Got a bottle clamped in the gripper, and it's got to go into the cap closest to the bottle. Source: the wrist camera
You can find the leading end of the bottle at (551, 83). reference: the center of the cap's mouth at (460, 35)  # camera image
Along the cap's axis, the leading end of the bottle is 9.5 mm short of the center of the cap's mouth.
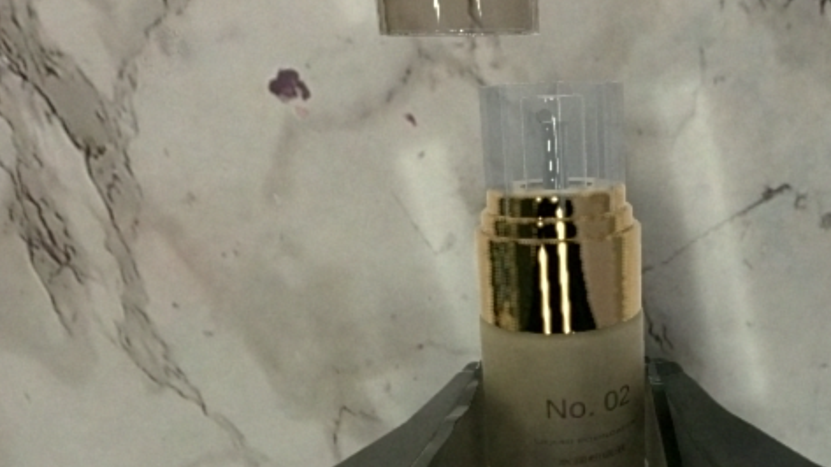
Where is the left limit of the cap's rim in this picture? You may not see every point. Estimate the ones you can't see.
(385, 36)
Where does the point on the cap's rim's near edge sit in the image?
(455, 33)
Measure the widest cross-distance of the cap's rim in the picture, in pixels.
150
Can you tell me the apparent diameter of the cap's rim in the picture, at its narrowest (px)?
3
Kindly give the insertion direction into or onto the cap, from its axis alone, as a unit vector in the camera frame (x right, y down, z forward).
[-0.02, -0.95, -0.30]
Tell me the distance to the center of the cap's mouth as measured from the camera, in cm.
14.5 cm
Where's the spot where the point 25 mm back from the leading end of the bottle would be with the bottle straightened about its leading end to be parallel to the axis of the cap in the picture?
(555, 209)
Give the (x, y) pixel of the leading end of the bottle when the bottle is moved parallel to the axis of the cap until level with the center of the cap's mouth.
(549, 31)
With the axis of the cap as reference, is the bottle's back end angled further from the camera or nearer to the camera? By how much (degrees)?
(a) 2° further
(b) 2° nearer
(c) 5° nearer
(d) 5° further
c
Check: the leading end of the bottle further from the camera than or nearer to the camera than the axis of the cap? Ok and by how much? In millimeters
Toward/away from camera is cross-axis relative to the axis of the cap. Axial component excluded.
Unclear from this view: somewhere between 31.0 mm nearer and 8.0 mm nearer. I'd look again from closer, or from another side.
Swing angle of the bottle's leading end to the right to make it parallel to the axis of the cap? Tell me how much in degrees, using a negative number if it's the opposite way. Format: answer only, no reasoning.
0
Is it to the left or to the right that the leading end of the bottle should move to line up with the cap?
left
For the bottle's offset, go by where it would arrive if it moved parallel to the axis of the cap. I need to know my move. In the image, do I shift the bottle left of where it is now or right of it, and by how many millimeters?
Left of it, 17.6 mm
